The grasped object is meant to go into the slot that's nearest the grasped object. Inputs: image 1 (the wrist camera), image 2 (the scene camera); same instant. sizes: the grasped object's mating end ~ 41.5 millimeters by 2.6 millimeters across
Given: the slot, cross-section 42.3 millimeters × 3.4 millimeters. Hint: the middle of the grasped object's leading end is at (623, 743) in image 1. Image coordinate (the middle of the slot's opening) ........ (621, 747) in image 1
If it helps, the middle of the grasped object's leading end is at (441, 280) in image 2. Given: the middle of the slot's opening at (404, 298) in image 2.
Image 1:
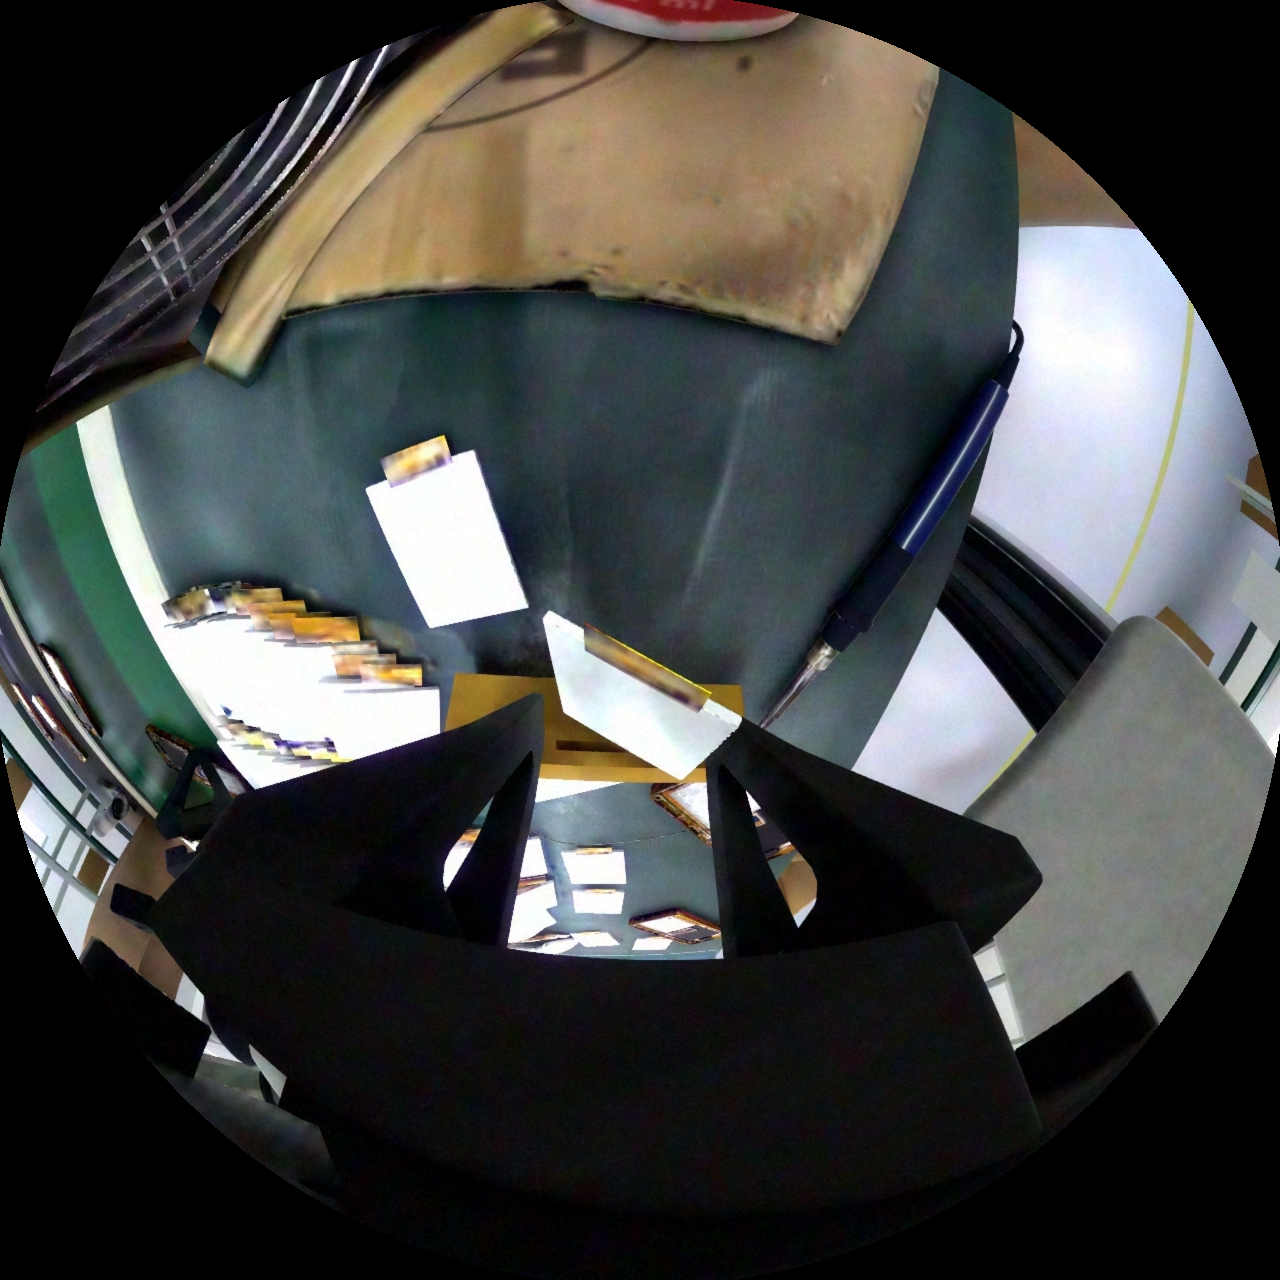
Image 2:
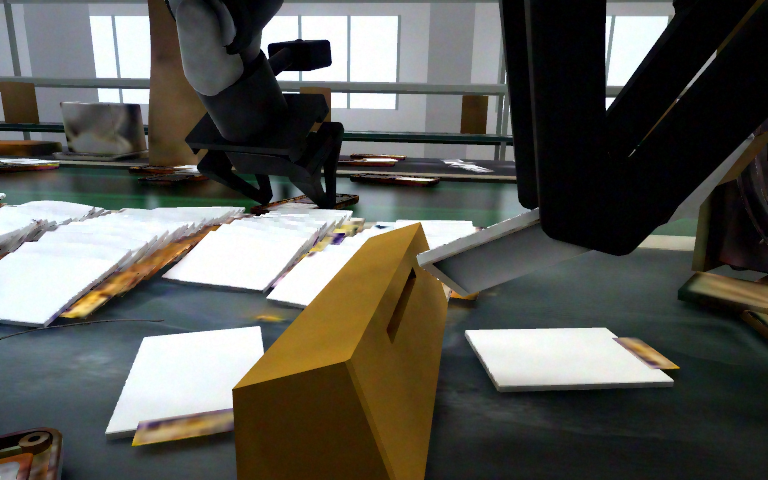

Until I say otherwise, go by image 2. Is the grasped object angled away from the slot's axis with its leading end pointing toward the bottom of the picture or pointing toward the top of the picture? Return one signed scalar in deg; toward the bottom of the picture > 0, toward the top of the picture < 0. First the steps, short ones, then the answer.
Leading end at (441, 280)
50 mm back along its center line: (671, 191)
If it were straight, that would be at (679, 214)
The difference has a component of 24.1 px toward the top of the picture
At about 5.01 px/mm, that's 24.1 / 5.01 = 4.8 mm
Its back end leans asin(4.8 / 50) = 6° that way, so its leading end points toward the bottom of the picture
So: 6
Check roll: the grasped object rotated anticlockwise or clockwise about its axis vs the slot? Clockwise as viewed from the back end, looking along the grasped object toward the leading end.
clockwise
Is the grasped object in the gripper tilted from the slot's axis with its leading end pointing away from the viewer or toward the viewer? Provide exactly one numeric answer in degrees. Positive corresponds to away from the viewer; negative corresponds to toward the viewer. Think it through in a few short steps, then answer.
Leading end at (441, 280)
50 mm back along its center line: (671, 191)
If it were straight, that would be at (679, 214)
The difference has a component of 1.8 px toward the viewer
At about 1.7 px/mm, that's 1.8 / 1.7 = 1.1 mm
Its back end leans asin(1.1 / 50) = 1° that way, so its leading end points away from the viewer
So: 1
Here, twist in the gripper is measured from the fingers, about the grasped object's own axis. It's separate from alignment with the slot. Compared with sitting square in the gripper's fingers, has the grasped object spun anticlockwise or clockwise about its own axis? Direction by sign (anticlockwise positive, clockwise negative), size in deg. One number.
-27
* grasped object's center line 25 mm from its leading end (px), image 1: (628, 721)
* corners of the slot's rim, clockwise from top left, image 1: (556, 739), (685, 744), (686, 753), (555, 749)
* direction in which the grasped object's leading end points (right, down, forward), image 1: [-0.09, 0.44, 0.89]
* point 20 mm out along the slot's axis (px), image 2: (488, 275)
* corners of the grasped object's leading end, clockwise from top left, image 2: (412, 256), (459, 289), (462, 297), (416, 267)
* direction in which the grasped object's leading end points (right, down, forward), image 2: [-0.89, 0.38, 0.25]
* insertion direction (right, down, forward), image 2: [-0.93, 0.29, 0.24]
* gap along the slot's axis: 9.6 mm
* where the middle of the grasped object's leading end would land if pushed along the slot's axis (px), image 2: (401, 291)
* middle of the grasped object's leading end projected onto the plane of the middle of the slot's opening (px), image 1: (621, 753)
